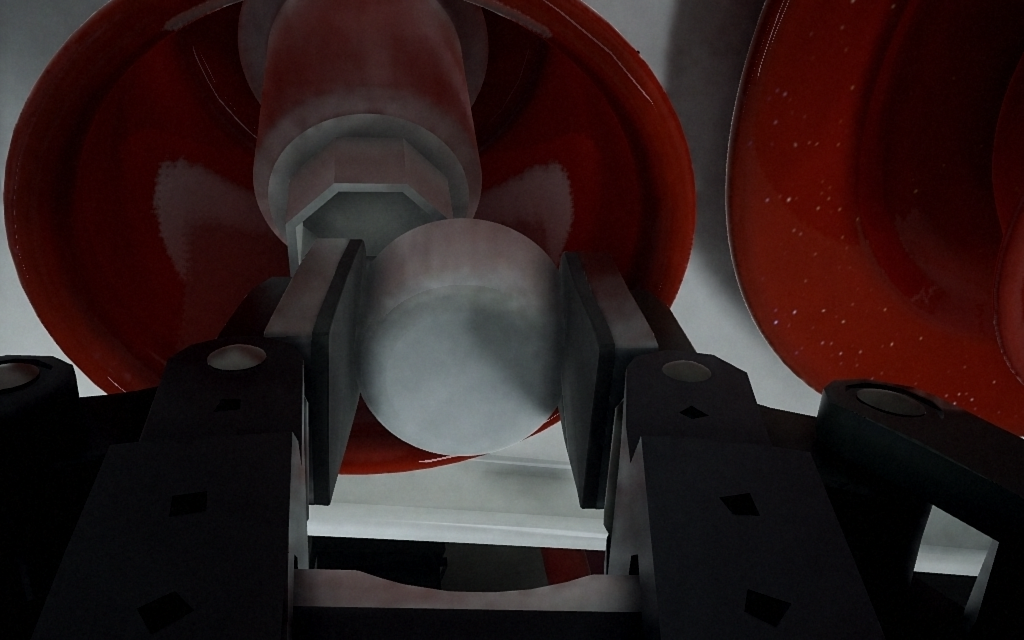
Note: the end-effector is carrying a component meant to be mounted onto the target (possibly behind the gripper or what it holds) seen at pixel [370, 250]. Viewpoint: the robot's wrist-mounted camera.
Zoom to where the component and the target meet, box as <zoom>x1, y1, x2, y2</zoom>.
<zoom>180, 10, 810, 640</zoom>
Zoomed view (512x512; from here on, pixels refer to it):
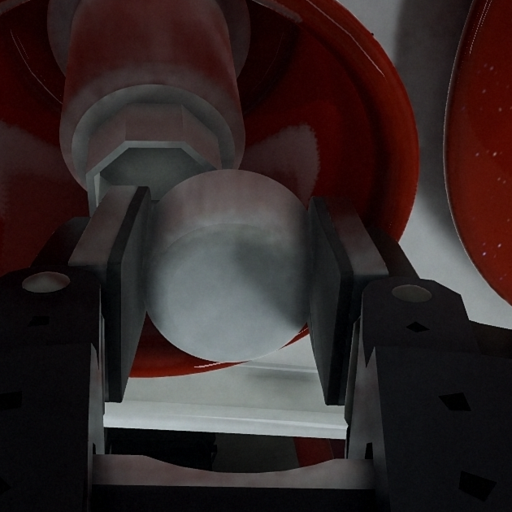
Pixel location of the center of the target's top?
(154, 195)
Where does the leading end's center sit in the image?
(230, 251)
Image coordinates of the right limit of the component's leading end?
(317, 247)
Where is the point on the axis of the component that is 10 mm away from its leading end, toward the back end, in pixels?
(230, 278)
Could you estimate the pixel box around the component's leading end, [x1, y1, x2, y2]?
[142, 169, 316, 323]
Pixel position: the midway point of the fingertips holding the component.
(230, 237)
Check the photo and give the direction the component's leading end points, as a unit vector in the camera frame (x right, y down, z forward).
[-0.05, -0.47, 0.88]
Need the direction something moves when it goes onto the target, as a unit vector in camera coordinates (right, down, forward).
[-0.14, -0.69, 0.71]
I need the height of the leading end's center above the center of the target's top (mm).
9.9
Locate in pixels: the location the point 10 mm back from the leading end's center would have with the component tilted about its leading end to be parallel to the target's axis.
(235, 290)
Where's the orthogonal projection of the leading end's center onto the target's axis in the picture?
(155, 231)
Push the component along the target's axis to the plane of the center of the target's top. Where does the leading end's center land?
(225, 216)
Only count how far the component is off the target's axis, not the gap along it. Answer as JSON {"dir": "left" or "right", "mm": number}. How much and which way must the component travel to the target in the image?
{"dir": "left", "mm": 13.1}
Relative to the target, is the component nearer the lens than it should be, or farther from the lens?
Farther
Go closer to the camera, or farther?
Closer.
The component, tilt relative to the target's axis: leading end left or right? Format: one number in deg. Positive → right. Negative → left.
5
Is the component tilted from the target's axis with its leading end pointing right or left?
right
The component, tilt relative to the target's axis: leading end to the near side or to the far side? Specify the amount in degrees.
16° to the far side
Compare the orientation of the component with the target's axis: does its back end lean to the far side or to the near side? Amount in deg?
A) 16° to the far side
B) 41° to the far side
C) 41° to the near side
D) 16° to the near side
D
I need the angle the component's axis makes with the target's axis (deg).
17
